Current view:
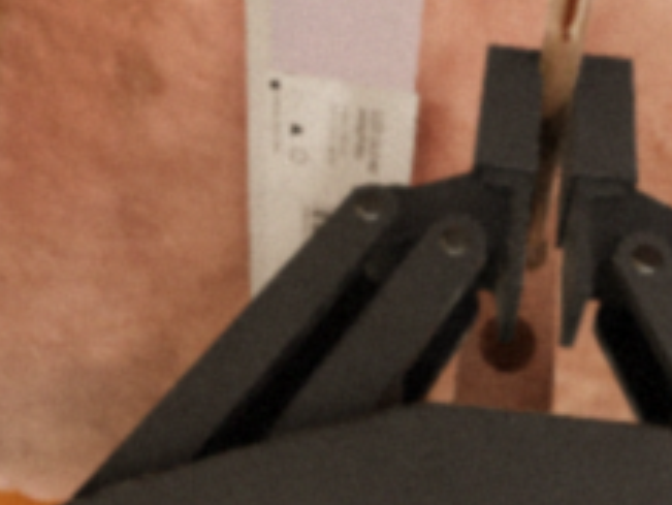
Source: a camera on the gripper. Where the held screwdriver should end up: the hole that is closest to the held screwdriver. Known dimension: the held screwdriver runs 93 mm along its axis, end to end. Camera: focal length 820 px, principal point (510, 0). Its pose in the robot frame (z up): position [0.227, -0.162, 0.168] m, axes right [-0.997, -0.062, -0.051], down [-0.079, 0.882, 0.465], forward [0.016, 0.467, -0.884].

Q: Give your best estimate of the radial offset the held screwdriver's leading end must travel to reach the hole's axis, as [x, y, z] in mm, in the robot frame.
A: [0.8, 0.8, 3.0]
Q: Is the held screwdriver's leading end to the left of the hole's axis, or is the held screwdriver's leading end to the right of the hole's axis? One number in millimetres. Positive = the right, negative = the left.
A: 0.4
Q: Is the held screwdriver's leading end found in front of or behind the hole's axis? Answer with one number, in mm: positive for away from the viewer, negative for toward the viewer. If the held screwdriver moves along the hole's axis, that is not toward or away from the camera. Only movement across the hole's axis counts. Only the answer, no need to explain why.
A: 3.2
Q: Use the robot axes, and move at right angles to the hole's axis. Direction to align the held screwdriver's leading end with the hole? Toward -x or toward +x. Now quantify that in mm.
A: +x, 0.8 mm
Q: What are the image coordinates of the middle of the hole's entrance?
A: (507, 342)
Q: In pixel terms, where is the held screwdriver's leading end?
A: (526, 252)
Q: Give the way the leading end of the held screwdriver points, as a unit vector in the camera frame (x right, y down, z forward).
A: [-0.08, 0.72, 0.69]
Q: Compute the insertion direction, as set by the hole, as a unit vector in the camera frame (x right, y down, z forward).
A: [-0.08, 0.72, 0.69]
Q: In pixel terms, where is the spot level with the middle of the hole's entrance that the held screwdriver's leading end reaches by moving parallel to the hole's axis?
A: (512, 326)
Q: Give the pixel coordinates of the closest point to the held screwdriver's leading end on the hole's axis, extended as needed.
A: (521, 268)
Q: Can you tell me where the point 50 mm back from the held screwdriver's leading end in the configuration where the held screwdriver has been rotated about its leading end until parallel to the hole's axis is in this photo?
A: (562, 56)
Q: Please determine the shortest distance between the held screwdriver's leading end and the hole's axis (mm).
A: 3.3 mm
